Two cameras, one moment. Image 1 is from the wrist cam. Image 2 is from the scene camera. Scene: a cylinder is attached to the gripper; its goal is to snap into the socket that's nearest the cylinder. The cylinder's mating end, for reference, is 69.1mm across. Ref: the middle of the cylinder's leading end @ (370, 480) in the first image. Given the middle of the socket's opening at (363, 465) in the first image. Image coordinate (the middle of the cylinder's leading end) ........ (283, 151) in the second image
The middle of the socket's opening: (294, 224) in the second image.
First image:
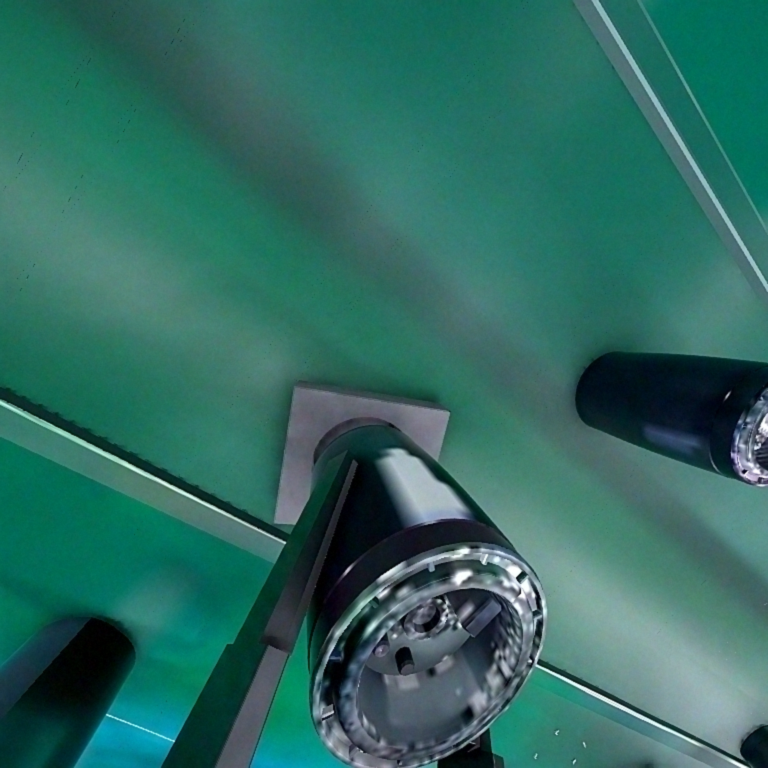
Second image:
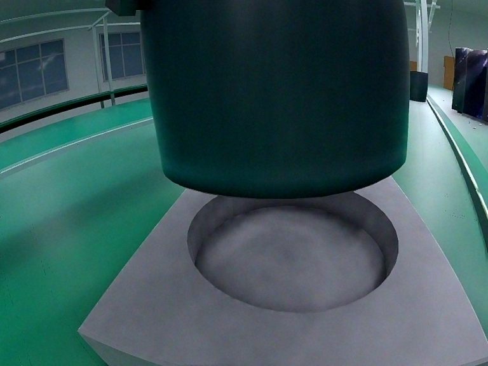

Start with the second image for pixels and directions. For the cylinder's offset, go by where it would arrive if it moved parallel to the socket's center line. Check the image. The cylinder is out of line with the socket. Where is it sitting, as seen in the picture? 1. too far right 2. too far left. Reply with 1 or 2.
2
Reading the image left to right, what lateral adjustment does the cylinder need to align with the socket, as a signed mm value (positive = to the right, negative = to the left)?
+4.0 mm
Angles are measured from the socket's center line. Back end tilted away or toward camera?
away
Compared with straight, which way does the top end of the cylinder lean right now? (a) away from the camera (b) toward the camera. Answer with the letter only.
a
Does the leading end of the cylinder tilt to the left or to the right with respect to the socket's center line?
right
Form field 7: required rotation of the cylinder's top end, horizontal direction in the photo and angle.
Right, 3.4°
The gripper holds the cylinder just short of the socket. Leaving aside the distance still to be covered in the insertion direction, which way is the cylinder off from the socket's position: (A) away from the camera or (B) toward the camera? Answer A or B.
A
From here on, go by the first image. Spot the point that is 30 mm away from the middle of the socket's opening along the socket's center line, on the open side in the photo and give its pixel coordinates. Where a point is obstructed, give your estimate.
(368, 491)
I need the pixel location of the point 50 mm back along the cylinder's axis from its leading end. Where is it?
(395, 543)
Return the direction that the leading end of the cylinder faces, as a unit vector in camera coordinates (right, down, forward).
[-0.25, -0.15, 0.95]
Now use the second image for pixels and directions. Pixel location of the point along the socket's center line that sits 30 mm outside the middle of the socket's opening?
(298, 134)
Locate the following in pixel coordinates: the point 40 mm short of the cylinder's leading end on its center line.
(272, 15)
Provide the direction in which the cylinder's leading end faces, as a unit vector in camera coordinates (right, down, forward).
[0.09, 0.94, 0.34]
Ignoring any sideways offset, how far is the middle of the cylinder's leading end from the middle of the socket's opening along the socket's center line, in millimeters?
24.3 mm
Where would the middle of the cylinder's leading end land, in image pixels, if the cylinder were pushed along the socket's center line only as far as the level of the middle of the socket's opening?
(282, 221)
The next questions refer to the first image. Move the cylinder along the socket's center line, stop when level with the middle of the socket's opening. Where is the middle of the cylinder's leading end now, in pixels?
(366, 460)
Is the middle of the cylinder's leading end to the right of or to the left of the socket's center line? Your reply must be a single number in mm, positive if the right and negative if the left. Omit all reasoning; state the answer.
2.6
